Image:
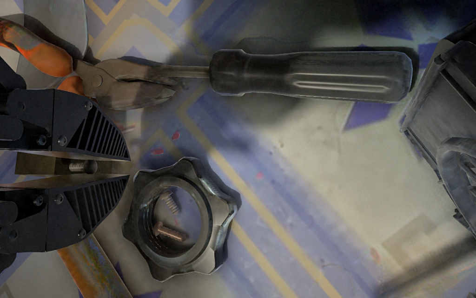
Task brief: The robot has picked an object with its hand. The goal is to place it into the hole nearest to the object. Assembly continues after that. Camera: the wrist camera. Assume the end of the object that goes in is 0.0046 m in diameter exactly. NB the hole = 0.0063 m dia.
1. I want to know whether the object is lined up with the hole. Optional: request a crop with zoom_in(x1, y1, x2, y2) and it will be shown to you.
zoom_in(30, 120, 130, 220)
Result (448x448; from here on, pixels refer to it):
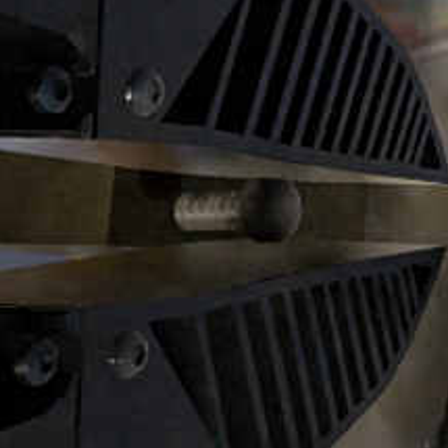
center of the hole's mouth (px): [161, 176]
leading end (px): [177, 211]
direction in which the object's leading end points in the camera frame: [-0.94, 0.04, 0.35]
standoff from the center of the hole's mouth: 2 mm
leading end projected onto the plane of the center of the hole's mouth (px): [162, 212]
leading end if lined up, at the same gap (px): [176, 176]
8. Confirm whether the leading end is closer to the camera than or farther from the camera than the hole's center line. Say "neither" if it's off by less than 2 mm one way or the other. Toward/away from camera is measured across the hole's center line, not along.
neither
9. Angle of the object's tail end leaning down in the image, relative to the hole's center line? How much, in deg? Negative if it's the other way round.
-1
